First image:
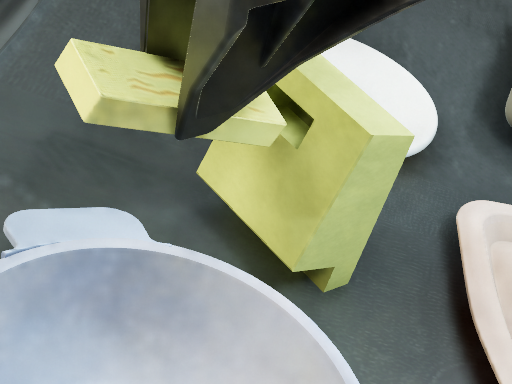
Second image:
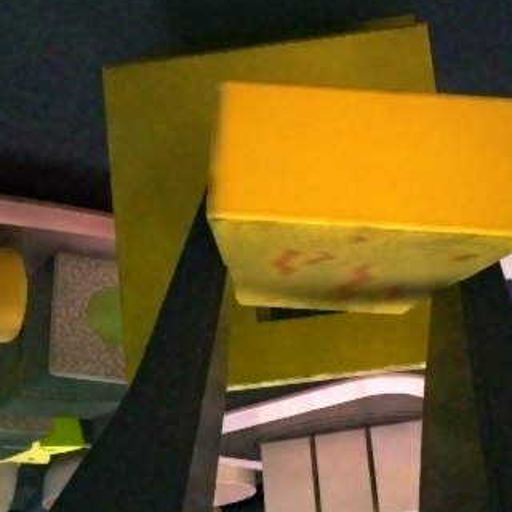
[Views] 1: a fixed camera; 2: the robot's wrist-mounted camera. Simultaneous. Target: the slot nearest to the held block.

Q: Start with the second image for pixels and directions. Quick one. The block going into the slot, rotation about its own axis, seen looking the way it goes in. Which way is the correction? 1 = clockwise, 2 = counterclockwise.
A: 2
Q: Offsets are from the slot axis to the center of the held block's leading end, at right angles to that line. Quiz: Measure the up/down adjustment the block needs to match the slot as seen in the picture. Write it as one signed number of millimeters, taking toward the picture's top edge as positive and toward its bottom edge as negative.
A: +1.4 mm
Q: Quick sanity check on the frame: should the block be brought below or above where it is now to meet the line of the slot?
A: Above
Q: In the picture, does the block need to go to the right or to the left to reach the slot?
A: It needs to go to the right.
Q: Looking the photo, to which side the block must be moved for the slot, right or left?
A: Right
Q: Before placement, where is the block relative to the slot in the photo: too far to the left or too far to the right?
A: It's too far to the left.
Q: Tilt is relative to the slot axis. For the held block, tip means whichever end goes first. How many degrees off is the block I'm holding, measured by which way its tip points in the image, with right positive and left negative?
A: -7°
